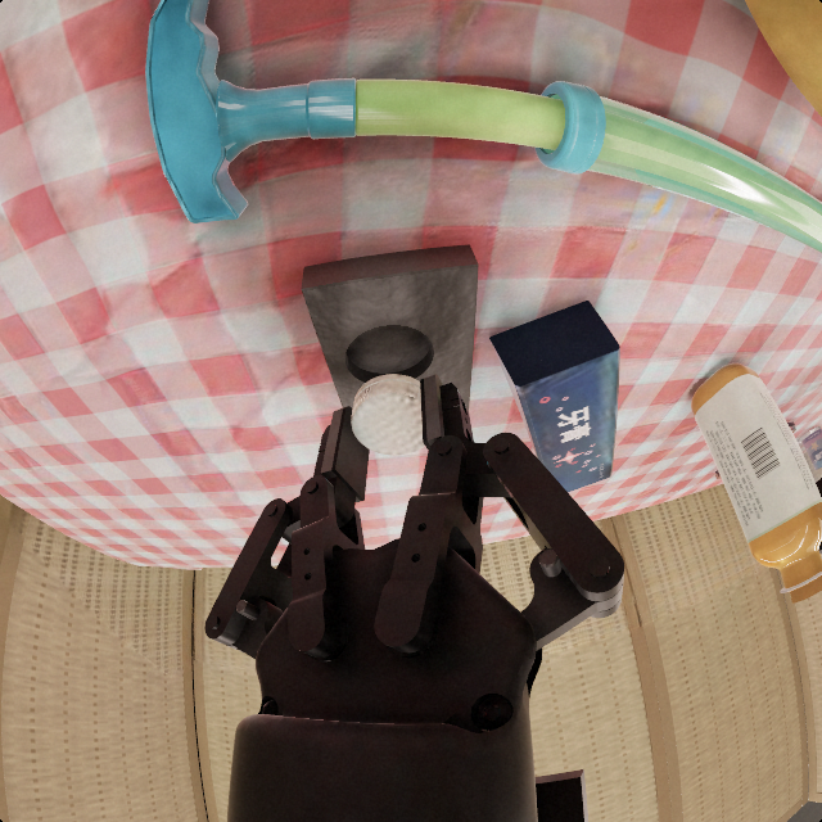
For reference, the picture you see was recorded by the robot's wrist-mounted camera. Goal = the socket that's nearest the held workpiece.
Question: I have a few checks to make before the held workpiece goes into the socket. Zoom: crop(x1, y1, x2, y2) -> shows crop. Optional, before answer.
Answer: crop(310, 290, 480, 460)
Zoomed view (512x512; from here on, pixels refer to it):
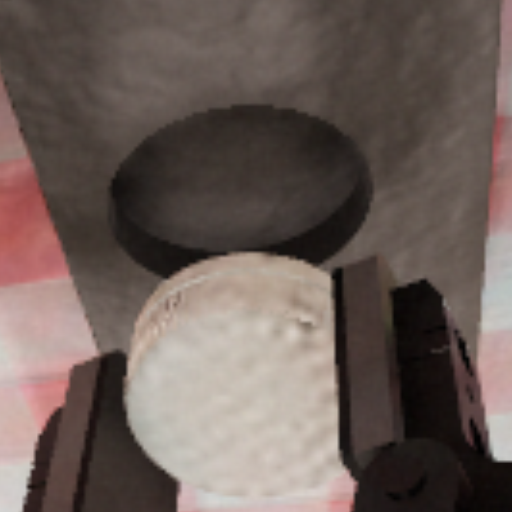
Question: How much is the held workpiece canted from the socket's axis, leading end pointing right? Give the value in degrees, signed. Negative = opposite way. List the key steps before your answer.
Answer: Leading end at (255, 352)
10 mm back along its center line: (252, 399)
If it were straight, that would be at (262, 410)
The difference has a component of 8.4 px left
At about 7.14 px/mm, that's 8.4 / 7.14 = 1.2 mm
Its back end leans asin(1.2 / 10) = 7° that way, so its leading end points right
So: 7
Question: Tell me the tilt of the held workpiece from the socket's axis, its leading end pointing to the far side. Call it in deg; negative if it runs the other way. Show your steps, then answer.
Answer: Leading end at (255, 352)
10 mm back along its center line: (252, 399)
If it were straight, that would be at (262, 410)
The difference has a component of 9.9 px to the near side
At about 3.9 px/mm, that's 9.9 / 3.9 = 2.5 mm
Its back end leans asin(2.5 / 10) = 14° that way, so its leading end points to the far side
So: 14
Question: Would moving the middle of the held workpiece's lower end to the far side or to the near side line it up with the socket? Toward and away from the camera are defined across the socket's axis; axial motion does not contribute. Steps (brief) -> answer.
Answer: Leading end at (255, 352), socket at (240, 204)
Gap along the axis ≈ 20.1 mm
Pushed straight in, it lands at (242, 247)
Its miss has a component of 42.3 px to the far side
Scale that way ≈ 4.36 px/mm
Offset = 42.3 / 4.36 = 9.7 mm
So: near side
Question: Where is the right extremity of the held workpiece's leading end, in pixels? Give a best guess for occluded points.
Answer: (377, 346)
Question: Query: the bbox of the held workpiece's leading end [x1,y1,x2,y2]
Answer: [133, 252, 377, 440]
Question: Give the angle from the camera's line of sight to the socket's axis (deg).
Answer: 48
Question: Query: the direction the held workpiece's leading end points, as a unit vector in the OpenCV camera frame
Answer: [0.01, -0.66, 0.76]
